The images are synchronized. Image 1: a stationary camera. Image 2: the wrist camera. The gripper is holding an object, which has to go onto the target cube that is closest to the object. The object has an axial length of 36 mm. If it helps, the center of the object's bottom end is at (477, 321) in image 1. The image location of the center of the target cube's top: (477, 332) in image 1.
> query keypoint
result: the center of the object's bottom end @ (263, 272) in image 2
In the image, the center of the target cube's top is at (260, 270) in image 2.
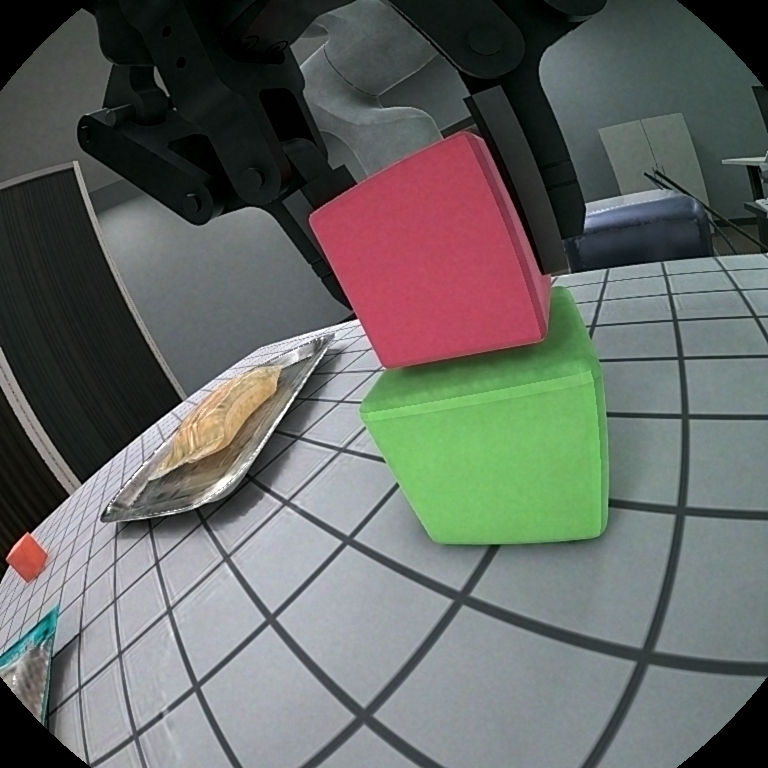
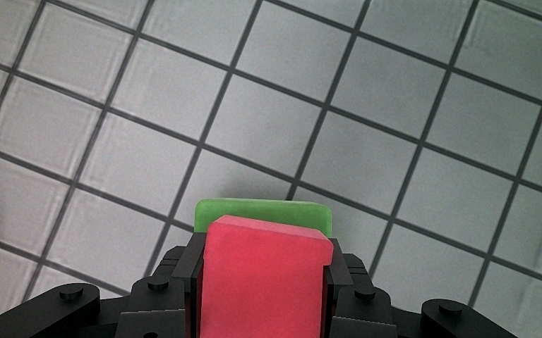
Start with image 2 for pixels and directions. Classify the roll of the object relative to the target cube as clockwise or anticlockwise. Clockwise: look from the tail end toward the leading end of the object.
Clockwise
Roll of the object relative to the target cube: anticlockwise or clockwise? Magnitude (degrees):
Clockwise, 6°
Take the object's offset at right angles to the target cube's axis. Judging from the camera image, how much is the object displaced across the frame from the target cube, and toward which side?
1.1 mm toward the right
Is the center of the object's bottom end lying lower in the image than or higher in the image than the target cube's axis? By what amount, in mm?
Lower, 0.3 mm
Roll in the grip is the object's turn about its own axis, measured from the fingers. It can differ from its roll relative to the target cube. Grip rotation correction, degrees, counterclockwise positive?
+7°
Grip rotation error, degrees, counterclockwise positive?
-7°
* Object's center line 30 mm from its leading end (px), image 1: (426, 197)
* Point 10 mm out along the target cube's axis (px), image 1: (462, 293)
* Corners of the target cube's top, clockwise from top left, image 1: (416, 322), (563, 281), (595, 358), (353, 406)
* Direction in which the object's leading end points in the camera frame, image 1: [0.42, 0.82, 0.38]
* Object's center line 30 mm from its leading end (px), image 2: (261, 291)
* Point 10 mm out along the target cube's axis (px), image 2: (259, 275)
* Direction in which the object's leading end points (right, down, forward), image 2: [0.00, 0.03, 1.00]
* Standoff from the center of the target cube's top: 2.9 mm
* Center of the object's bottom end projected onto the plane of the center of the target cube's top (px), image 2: (263, 271)
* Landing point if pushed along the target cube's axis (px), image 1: (481, 332)
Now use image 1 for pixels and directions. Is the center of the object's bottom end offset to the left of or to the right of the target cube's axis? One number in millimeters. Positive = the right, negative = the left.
1.0
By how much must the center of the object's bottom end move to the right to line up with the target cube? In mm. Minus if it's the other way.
-1.0
